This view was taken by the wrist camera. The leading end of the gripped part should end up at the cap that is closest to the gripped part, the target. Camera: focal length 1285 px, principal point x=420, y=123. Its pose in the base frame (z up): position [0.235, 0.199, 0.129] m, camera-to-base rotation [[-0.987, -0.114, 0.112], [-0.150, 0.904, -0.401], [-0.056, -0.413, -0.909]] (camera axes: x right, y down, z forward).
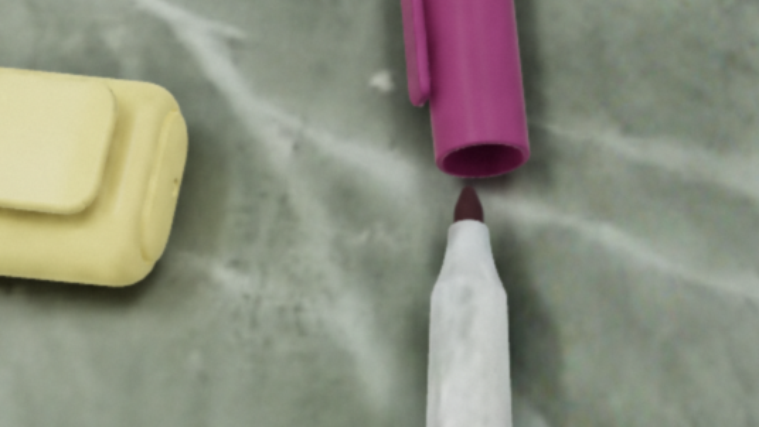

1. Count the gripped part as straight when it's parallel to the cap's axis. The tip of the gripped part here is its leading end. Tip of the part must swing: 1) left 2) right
1

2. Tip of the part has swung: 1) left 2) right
2

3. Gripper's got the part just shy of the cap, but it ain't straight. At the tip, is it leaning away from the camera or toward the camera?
Away

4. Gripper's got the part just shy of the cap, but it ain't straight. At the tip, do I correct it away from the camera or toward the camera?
Toward

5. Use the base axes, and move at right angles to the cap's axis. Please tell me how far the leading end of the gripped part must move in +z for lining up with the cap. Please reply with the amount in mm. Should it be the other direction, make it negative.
-3.4

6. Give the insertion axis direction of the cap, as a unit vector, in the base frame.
[0.23, -0.97, 0.00]

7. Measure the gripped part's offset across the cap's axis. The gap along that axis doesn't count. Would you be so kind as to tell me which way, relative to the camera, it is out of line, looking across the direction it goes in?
Toward the camera

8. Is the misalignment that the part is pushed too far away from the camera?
No

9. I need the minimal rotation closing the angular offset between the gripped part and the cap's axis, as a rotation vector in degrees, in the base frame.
[-13, -3, 5]

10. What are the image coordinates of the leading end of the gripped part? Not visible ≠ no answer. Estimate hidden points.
x=468, y=187

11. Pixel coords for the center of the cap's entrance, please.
x=482, y=160

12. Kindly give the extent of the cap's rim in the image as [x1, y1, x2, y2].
[442, 143, 523, 176]

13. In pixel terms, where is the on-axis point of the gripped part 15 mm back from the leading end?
x=468, y=306

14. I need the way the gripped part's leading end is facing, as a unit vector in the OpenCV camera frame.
[0.02, -0.79, 0.61]

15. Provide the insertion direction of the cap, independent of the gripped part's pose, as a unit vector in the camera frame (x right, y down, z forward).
[-0.08, -0.91, 0.41]

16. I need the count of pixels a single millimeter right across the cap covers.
8.8

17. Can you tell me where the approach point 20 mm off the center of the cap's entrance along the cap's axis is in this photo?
x=500, y=331

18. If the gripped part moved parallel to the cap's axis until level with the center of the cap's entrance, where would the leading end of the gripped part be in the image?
x=464, y=150

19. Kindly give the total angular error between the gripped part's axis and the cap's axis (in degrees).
14
